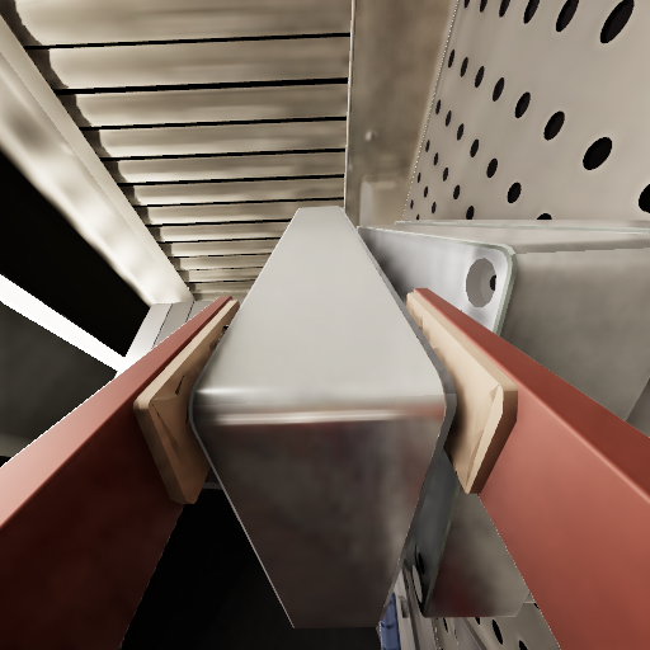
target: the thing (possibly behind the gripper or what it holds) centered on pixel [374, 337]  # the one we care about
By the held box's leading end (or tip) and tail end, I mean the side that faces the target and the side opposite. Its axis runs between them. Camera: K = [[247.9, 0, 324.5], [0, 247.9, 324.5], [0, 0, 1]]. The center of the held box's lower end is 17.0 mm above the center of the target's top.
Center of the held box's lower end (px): (354, 341)
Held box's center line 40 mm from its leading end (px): (300, 344)
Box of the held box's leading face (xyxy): [341, 206, 462, 623]
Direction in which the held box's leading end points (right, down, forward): [1.00, -0.05, -0.01]
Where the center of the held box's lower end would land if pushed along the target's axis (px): (377, 340)
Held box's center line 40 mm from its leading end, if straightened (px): (300, 343)
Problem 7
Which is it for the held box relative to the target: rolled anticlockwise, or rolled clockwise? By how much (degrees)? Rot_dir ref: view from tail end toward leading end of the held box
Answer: Clockwise, 9 deg
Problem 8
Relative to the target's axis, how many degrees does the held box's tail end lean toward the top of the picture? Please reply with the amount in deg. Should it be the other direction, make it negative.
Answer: -1
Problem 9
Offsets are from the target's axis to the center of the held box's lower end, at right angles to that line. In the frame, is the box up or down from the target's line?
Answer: It's down from the line in the frame.
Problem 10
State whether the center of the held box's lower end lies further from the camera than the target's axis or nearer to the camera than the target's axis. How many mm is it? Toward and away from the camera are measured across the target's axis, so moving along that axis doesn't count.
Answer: Can't tell exactly from this view: somewhere between 26.0 mm nearer and 4.0 mm nearer. I'd look again from closer, or from another side.
